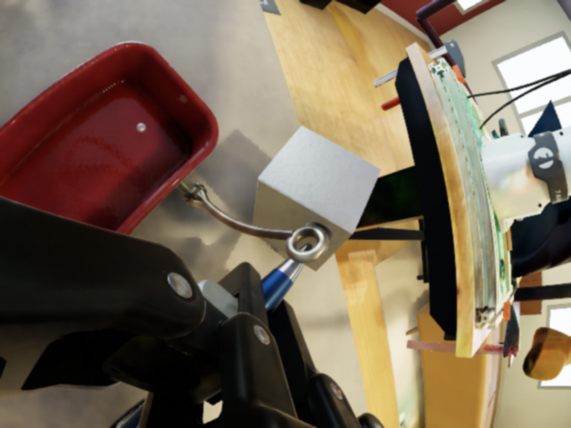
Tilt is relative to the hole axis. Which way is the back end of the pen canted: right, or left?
It's canted left.
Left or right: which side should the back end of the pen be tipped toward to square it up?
Right
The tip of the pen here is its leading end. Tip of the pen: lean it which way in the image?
Left
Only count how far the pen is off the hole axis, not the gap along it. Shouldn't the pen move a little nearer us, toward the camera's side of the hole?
Yes
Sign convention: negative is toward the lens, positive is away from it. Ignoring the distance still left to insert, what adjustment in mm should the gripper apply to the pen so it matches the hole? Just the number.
-8
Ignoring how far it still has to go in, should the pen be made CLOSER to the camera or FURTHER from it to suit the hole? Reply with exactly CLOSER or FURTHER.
CLOSER
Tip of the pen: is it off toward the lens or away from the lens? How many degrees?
Toward the lens, 3.3°
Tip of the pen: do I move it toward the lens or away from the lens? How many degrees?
Away from the lens, 3.3°
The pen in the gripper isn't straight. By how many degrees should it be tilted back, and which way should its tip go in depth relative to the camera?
3.3°, tip away from the camera
